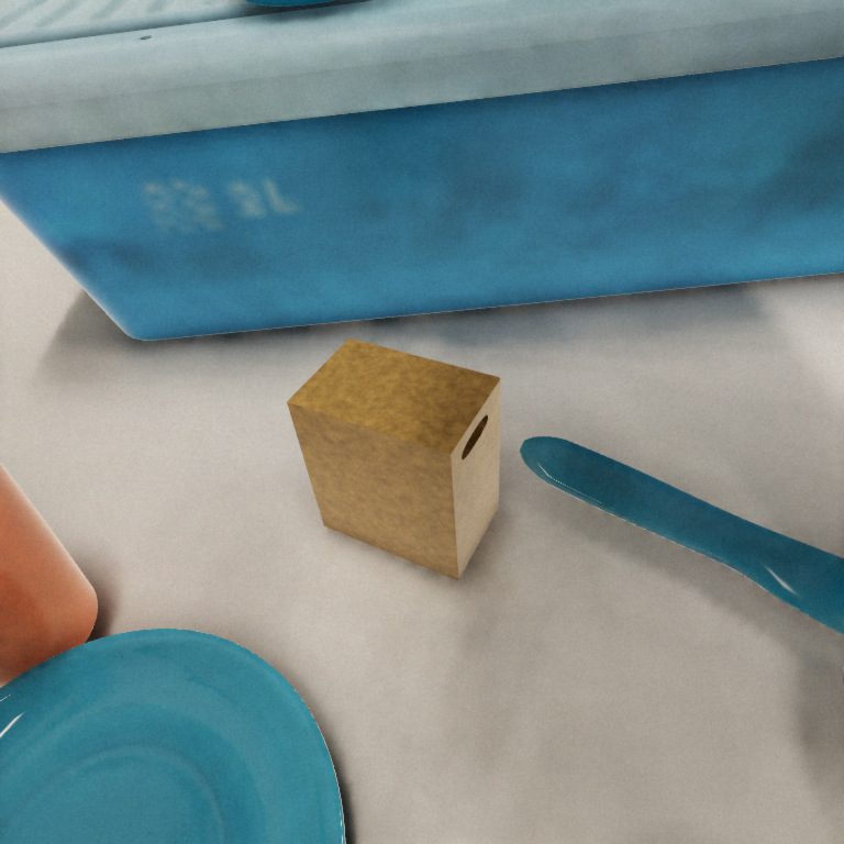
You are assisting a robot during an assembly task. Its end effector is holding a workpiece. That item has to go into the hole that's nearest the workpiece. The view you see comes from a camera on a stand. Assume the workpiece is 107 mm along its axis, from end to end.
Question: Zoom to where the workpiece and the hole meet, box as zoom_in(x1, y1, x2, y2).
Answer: zoom_in(430, 250, 780, 600)
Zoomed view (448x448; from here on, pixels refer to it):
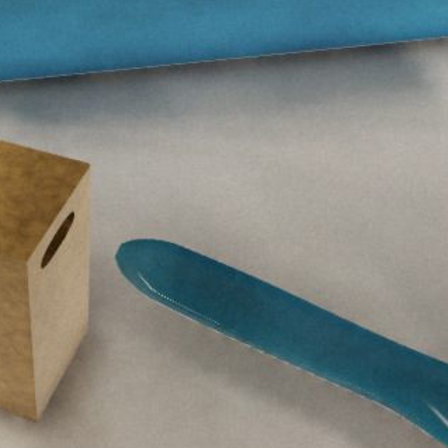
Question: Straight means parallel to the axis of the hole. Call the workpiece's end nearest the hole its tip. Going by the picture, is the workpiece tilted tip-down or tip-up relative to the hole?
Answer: tip-up
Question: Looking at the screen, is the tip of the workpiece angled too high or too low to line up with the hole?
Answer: Too high
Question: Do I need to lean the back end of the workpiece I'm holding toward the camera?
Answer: Yes.
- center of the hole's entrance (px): (58, 239)
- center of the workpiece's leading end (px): (118, 250)
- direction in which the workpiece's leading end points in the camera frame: [-0.88, -0.40, 0.24]
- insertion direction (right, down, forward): [-0.88, -0.27, 0.39]
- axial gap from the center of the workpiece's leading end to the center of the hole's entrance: 10 mm
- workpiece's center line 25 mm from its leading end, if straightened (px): (269, 296)
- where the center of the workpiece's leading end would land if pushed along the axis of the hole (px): (62, 233)
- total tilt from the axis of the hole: 11°
